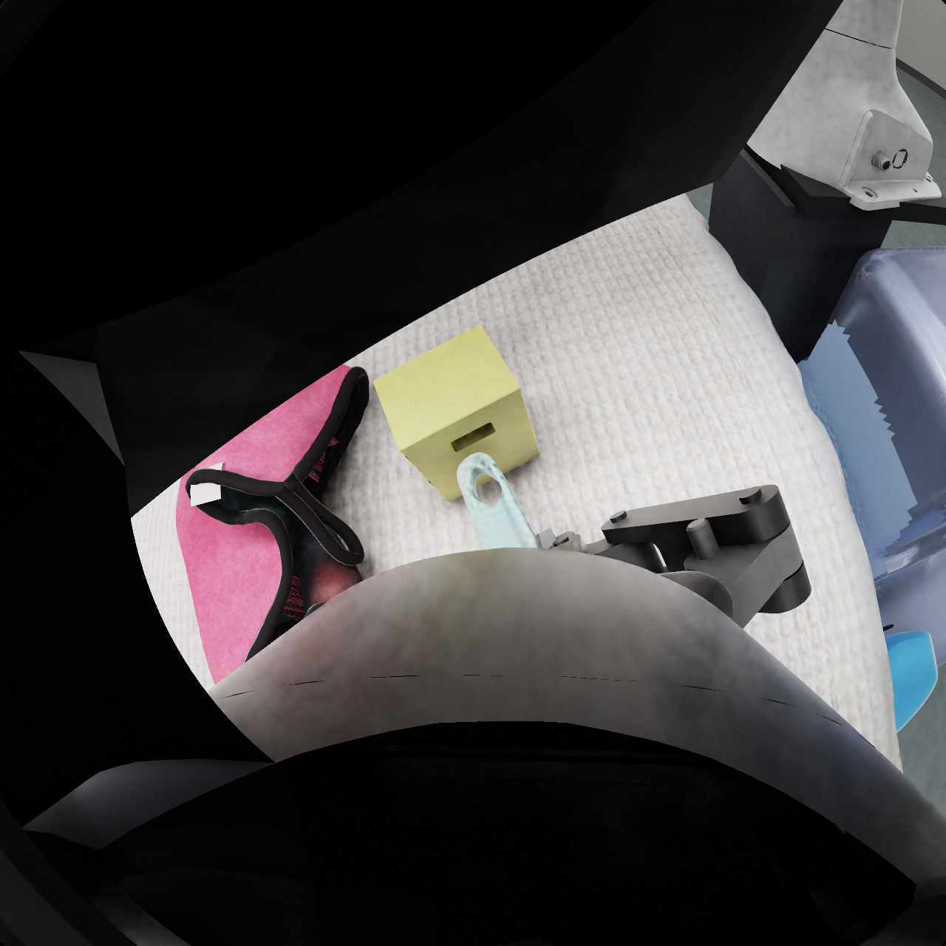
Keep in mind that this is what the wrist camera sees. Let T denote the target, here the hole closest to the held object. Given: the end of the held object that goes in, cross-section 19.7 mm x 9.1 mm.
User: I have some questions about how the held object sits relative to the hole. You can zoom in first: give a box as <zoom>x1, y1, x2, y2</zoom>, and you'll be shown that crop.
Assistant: <zoom>370, 390, 560, 580</zoom>
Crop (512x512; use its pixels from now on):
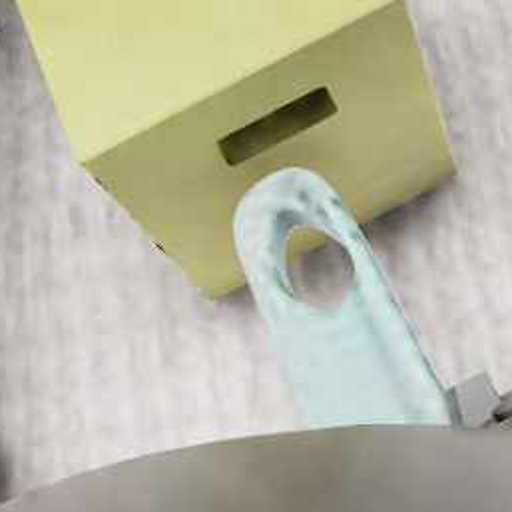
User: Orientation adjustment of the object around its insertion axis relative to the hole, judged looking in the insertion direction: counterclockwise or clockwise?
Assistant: clockwise
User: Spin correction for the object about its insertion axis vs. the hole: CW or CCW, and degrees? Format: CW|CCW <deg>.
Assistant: CW 3
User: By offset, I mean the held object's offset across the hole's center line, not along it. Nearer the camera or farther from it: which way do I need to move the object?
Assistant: Nearer the camera.
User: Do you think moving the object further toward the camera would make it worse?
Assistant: No
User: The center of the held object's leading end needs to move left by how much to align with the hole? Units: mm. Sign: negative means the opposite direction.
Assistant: -5
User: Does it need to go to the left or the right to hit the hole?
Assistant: right
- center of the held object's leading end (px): (274, 184)
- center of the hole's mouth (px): (277, 127)
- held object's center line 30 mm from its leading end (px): (345, 337)
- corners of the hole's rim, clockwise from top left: (212, 143), (326, 83), (339, 112), (230, 168)
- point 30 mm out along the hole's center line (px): (352, 278)
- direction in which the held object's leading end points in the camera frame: [-0.37, -0.81, 0.46]
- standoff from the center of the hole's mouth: 6 mm
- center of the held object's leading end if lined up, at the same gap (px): (291, 156)
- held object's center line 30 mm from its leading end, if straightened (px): (348, 337)
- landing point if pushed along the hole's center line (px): (259, 154)
